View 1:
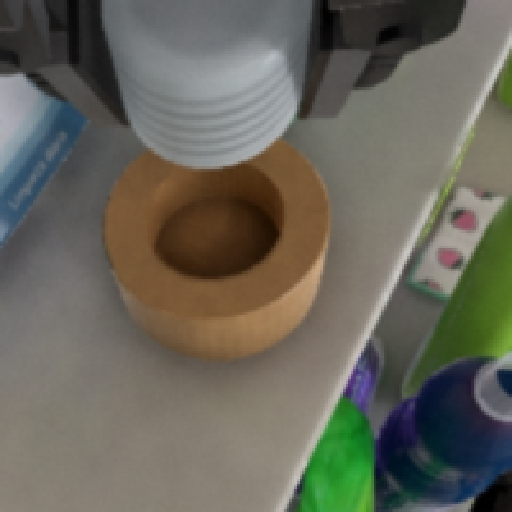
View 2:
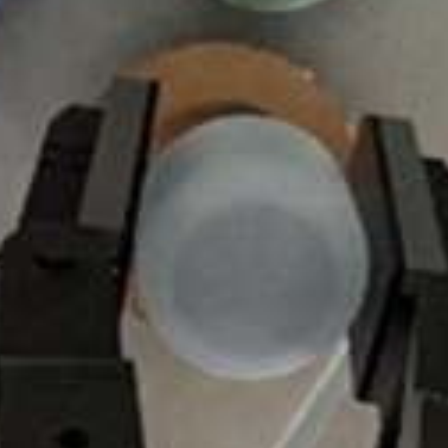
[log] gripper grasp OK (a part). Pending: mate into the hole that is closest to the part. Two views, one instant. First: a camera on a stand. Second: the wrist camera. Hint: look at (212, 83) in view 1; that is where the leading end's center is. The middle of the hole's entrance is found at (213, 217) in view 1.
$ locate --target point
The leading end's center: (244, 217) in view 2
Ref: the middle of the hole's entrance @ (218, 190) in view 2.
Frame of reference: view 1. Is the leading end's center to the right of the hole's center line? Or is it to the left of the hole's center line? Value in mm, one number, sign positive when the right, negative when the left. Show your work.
Leading end at (212, 83), hole at (213, 217)
Gap along the axis ≈ 36.7 mm
Pushed straight in, it lands at (222, 214)
Its miss has a component of 8.6 px to the right
Scale that way ≈ 4.51 px/mm
Offset = 8.6 / 4.51 = 1.9 mm
Answer: 1.9
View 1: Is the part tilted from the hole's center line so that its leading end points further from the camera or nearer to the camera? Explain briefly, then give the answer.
Leading end at (212, 83)
10 mm back along its center line: (208, 43)
If it were straight, that would be at (208, 31)
The difference has a component of 10.1 px nearer to the camera
At about 5.0 px/mm, that's 10.1 / 5.0 = 2.0 mm
Its back end leans asin(2.0 / 10) = 12° that way, so its leading end points further from the camera
Answer: Further
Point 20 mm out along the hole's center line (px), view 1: (207, 155)
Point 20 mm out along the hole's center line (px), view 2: (224, 205)
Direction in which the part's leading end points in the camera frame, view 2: [-0.13, -0.22, 0.97]
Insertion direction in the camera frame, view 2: [-0.15, -0.02, 0.99]
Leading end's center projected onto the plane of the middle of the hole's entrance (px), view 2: (229, 187)
